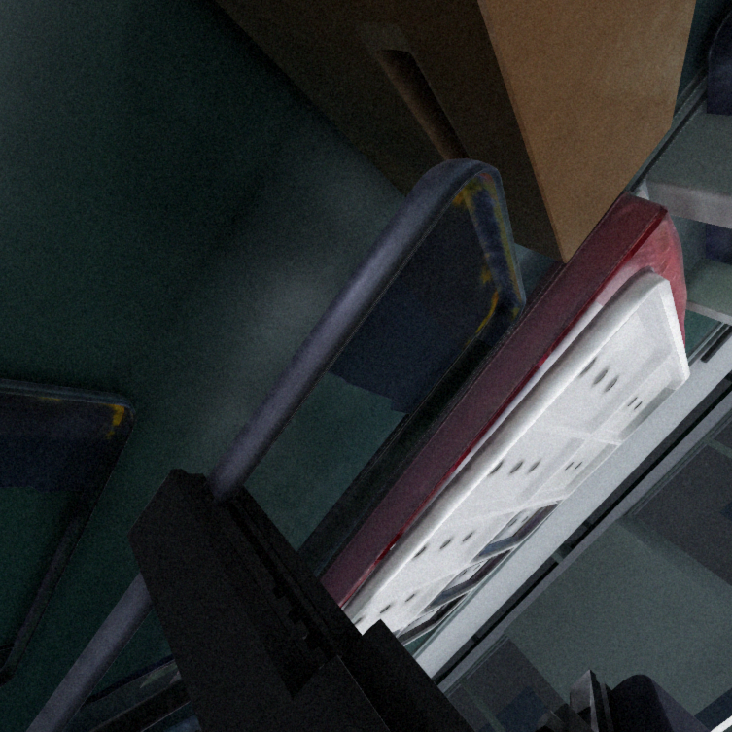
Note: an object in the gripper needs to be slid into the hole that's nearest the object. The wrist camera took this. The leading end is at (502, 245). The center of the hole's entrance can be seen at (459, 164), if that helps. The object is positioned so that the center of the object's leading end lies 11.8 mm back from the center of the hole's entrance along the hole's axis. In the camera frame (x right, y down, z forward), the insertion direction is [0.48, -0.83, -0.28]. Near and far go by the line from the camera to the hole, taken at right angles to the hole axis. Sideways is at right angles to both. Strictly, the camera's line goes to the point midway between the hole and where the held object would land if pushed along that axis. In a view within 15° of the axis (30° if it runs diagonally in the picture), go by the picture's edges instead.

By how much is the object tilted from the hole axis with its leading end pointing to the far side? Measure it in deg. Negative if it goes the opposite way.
7
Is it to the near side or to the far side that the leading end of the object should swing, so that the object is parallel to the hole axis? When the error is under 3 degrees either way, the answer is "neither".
near side
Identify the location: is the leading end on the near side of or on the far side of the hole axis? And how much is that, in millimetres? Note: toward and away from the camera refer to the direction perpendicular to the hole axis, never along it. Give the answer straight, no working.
near side, 3 mm
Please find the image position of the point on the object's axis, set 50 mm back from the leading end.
(370, 415)
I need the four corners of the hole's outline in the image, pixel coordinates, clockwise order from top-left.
(368, 46), (410, 51), (509, 229), (483, 218)
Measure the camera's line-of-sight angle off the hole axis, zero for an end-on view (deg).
74 degrees
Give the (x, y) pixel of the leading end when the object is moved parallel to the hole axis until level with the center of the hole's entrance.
(536, 197)
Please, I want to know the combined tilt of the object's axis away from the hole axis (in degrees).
8 degrees
